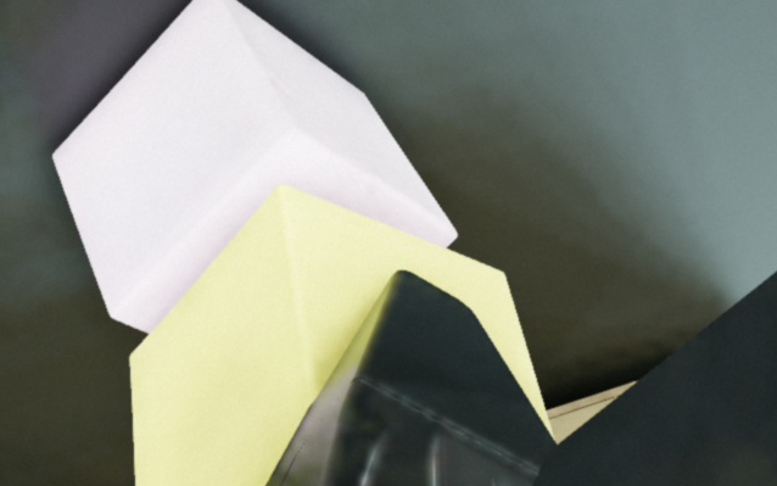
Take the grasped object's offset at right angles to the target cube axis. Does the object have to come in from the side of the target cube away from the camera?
No
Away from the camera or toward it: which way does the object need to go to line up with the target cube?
away
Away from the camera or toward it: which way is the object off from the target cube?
toward
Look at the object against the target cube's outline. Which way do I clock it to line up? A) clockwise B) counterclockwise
A
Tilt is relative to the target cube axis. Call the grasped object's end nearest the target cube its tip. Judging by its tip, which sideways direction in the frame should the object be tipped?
Left
